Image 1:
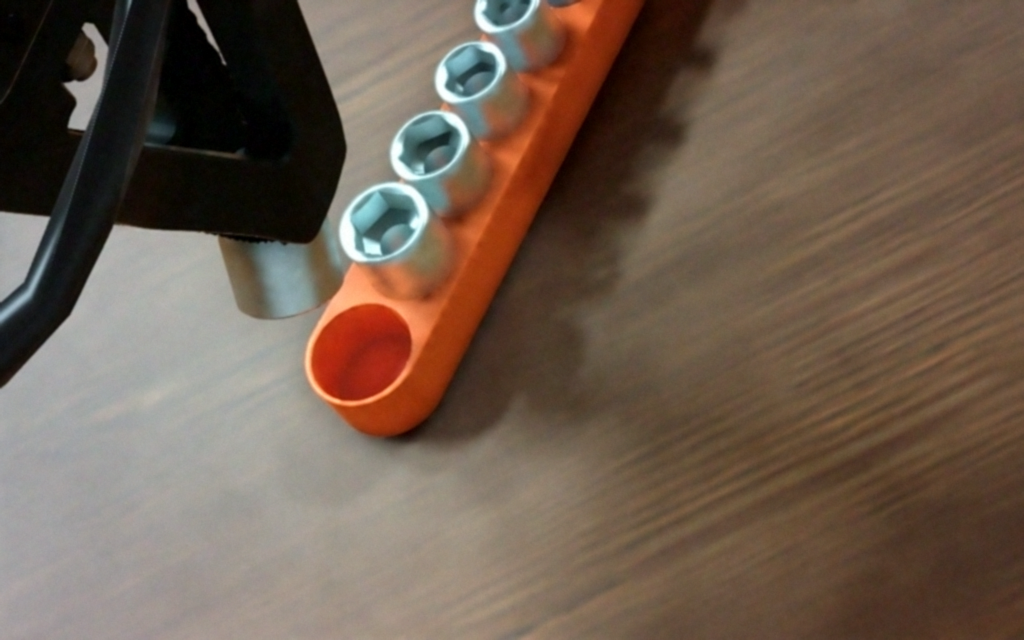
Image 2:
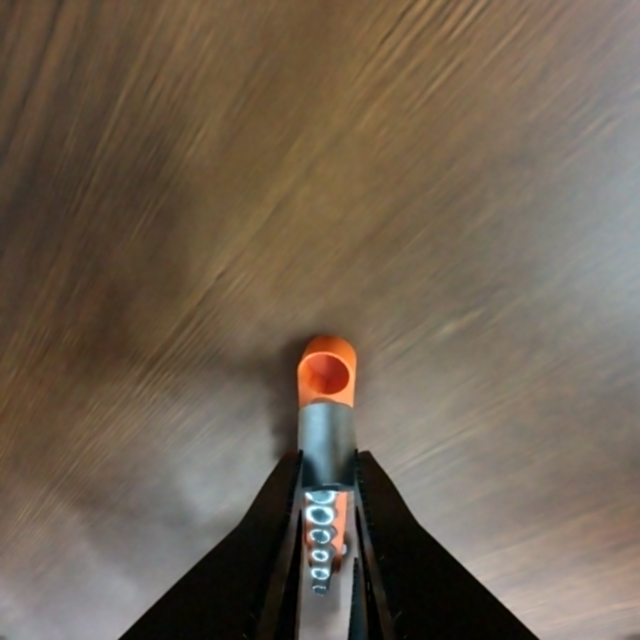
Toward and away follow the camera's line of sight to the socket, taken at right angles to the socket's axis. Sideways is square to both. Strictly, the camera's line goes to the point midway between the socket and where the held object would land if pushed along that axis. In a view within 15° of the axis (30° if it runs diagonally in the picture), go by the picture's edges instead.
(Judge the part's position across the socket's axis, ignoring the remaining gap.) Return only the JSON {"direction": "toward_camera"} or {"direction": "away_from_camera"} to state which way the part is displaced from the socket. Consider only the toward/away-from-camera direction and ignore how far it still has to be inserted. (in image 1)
{"direction": "away_from_camera"}
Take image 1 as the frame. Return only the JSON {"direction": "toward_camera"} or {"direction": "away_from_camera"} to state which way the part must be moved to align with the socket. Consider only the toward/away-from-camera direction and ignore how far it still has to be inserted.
{"direction": "toward_camera"}
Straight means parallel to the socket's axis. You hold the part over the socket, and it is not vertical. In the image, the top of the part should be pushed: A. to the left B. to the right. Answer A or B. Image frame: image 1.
A
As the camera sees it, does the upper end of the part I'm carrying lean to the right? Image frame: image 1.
Yes
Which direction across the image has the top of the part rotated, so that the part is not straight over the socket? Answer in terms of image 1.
Right
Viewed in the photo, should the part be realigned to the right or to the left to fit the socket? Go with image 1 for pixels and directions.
Right
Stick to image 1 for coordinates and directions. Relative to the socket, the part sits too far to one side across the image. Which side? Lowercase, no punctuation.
left
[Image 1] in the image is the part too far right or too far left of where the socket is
too far left
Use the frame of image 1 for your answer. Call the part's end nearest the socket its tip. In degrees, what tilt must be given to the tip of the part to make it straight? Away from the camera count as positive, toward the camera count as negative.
+23°
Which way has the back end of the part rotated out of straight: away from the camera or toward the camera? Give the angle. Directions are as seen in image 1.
Away from the camera, 23°
